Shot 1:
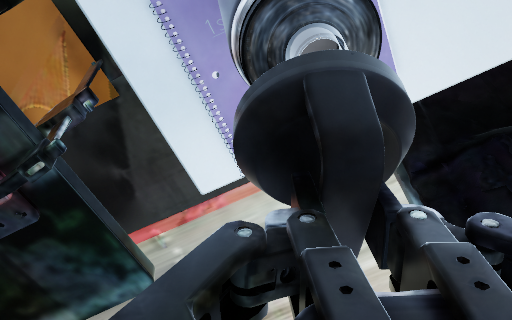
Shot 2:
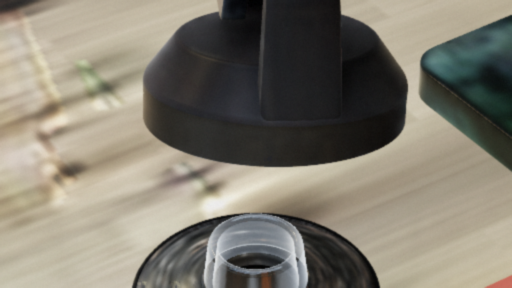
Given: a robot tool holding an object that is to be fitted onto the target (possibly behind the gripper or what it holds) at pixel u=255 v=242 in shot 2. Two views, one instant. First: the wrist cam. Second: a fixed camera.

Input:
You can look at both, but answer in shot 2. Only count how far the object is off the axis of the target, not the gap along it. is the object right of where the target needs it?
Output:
yes
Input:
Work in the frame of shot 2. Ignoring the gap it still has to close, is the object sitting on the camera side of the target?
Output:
No
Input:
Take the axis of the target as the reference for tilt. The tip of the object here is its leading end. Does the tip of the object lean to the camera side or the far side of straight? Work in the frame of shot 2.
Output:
It leans to the camera side, by 15°.
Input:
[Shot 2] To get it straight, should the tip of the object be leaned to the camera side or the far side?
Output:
Lean it 15° to the far side.
